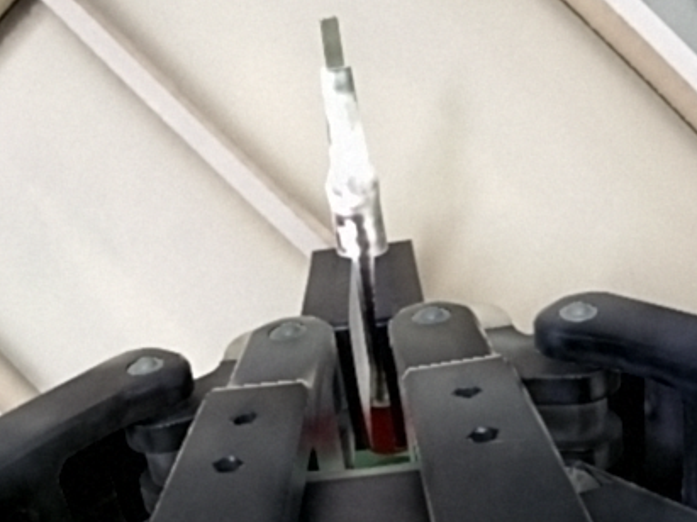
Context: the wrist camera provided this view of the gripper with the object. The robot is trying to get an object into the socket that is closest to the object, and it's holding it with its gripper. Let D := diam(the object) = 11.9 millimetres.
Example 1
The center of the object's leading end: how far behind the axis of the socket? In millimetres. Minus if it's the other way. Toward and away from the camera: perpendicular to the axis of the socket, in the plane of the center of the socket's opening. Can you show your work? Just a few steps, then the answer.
Leading end at (392, 444), socket at (397, 474)
Gap along the axis ≈ 4.8 mm
Pushed straight in, it lands at (395, 465)
Its miss has a component of 9.5 px away from the viewer
Scale that way ≈ 2.84 px/mm
Offset = 9.5 / 2.84 = 3.3 mm
Answer: 3.3
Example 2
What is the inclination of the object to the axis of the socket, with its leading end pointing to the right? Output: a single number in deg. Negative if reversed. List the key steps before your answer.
Leading end at (392, 444)
50 mm back along its center line: (354, 197)
If it were straight, that would be at (355, 198)
The difference has a component of 0.9 px to the left
At about 5.83 px/mm, that's 0.9 / 5.83 = 0.2 mm
Its rear end leans asin(0.2 / 50) = 0° that way
Answer: 0
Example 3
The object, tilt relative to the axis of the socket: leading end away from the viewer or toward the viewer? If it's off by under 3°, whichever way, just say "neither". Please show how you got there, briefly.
Leading end at (392, 444)
50 mm back along its center line: (354, 197)
If it were straight, that would be at (355, 198)
The difference has a component of 0.2 px away from the viewer
At about 1.62 px/mm, that's 0.2 / 1.62 = 0.1 mm
Its rear end leans asin(0.1 / 50) = 0° that way
Answer: neither
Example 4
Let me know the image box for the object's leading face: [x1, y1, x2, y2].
[362, 428, 422, 461]
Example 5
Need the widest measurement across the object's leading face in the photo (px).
61
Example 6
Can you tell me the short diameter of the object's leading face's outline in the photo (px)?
32
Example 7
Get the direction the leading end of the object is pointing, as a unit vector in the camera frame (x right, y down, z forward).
[0.13, 0.95, 0.28]
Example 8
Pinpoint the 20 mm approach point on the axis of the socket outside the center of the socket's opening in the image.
(383, 385)
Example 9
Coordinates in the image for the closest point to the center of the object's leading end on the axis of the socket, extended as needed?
(393, 454)
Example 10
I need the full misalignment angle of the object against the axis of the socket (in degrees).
0
